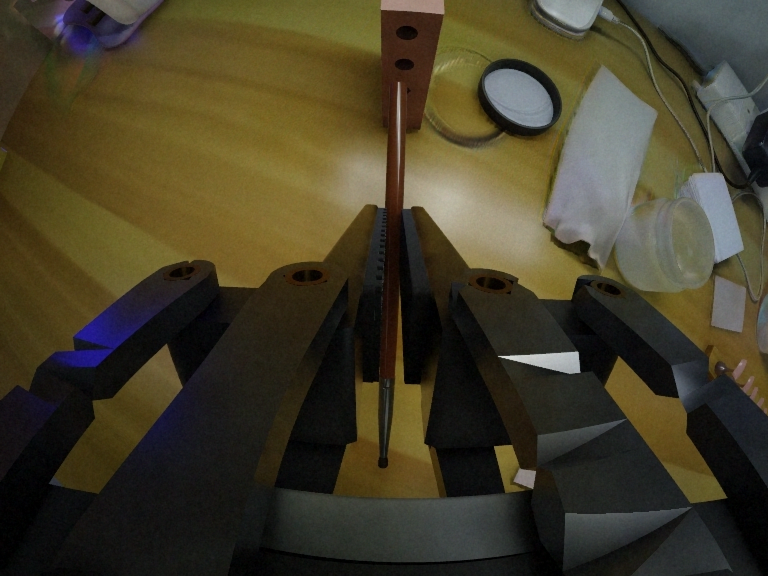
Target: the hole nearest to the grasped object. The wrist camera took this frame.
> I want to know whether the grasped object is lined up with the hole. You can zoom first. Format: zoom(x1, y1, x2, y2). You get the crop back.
zoom(350, 40, 460, 150)
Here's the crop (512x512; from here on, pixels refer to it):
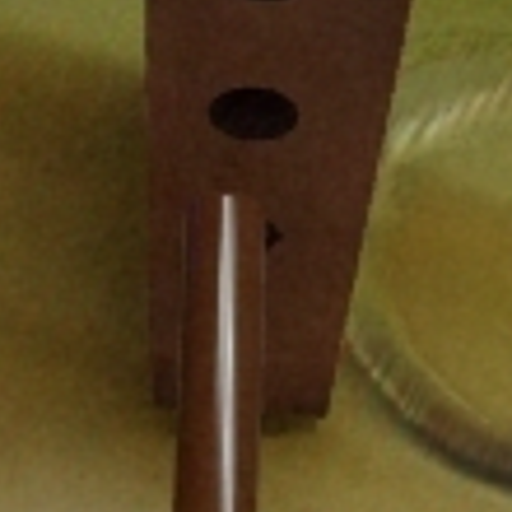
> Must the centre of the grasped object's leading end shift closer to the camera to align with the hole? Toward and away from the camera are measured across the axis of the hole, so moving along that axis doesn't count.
no
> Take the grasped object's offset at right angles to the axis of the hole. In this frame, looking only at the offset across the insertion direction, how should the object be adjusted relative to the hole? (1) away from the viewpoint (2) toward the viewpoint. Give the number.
1
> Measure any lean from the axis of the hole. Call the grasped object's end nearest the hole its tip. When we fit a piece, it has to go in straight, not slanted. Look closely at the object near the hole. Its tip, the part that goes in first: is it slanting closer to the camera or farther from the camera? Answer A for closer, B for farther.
A
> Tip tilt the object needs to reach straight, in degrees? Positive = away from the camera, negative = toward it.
+8°
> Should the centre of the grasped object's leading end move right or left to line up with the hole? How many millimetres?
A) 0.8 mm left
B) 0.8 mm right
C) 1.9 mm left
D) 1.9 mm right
D
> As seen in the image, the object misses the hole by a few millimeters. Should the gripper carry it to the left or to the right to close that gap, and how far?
To the right, 1.9 mm
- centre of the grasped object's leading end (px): (225, 205)
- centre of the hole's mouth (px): (253, 114)
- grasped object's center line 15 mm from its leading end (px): (220, 368)
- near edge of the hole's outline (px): (254, 87)
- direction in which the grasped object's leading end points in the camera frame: [0.04, -0.99, -0.11]
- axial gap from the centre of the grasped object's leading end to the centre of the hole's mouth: 12.4 mm
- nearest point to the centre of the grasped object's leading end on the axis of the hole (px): (248, 224)
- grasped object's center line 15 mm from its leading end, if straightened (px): (217, 357)
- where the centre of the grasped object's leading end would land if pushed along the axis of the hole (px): (231, 95)
